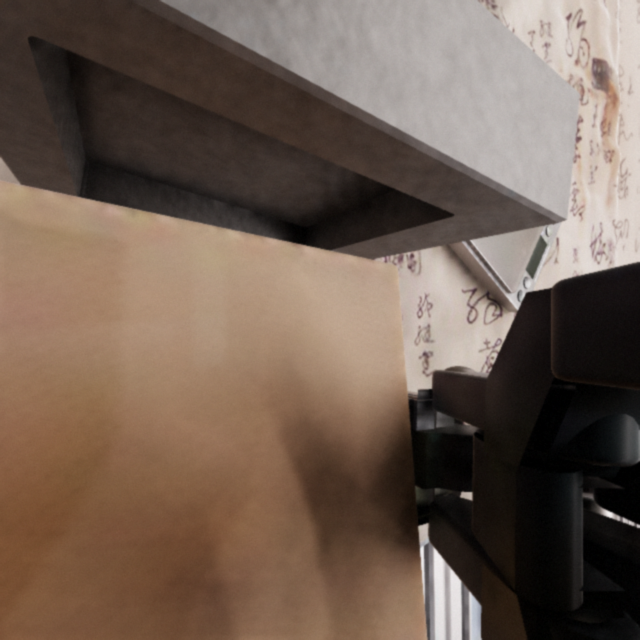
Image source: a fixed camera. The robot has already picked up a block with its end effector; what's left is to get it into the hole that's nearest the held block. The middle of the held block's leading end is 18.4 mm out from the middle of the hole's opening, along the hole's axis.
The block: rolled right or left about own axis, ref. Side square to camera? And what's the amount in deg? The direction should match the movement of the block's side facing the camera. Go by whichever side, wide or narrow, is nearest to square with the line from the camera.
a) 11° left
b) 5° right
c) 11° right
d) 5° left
c
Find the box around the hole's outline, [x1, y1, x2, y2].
[25, 32, 457, 258]
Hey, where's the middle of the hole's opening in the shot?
(240, 207)
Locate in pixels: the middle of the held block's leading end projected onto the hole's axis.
(227, 293)
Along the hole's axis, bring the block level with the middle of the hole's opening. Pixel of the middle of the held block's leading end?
(198, 196)
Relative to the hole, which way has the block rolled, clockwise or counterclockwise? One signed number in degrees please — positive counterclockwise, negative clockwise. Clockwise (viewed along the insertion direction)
-1
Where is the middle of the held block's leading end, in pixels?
(184, 286)
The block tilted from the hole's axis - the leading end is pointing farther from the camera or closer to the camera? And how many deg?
11° farther
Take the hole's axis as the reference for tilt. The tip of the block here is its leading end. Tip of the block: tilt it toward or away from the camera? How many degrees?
Toward, 11°
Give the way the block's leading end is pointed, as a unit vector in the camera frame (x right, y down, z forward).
[-0.03, -0.98, 0.20]
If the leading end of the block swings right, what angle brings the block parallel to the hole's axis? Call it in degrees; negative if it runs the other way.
6
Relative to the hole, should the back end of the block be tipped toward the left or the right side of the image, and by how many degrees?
Toward the left side, 6 degrees
